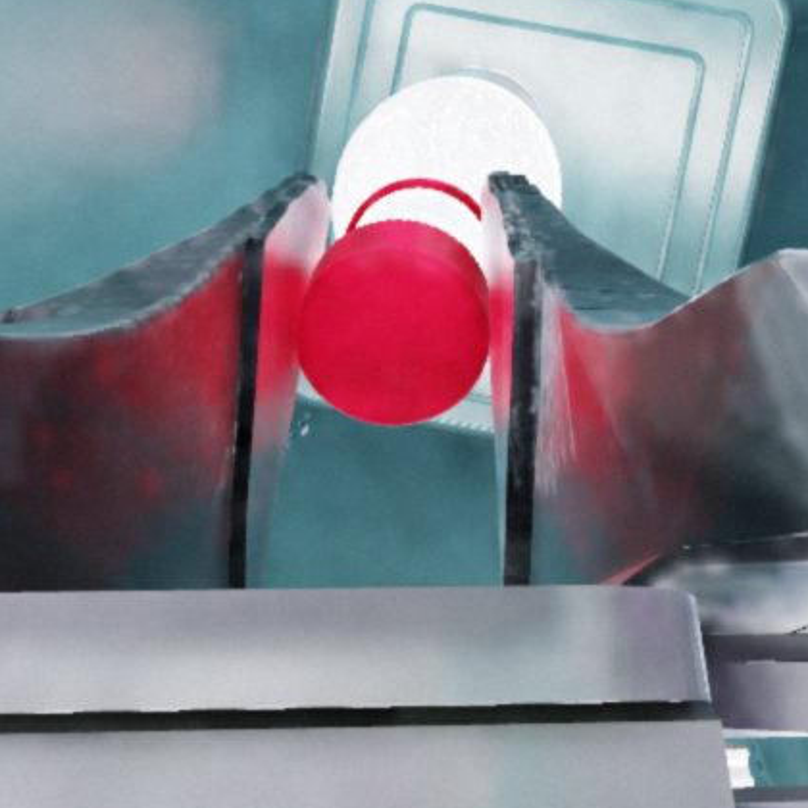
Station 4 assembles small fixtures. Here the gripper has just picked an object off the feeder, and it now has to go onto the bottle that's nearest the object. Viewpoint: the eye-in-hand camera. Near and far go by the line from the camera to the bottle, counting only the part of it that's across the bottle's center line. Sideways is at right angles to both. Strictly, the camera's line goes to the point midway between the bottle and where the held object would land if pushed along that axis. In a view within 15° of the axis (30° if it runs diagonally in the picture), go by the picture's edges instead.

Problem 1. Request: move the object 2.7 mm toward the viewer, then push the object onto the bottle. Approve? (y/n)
No. Swing the object's back end 7 degrees to the left and 6 degrees toward the viewer, pivoting on its leading end. Then make that move, and slide it straight on.
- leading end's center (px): (399, 303)
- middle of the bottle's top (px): (410, 276)
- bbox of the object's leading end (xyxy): [308, 218, 490, 383]
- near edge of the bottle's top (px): (438, 216)
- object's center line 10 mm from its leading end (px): (393, 333)
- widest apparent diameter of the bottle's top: 135 px
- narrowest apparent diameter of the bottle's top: 130 px
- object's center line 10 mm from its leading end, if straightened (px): (389, 324)
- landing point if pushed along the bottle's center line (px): (405, 289)
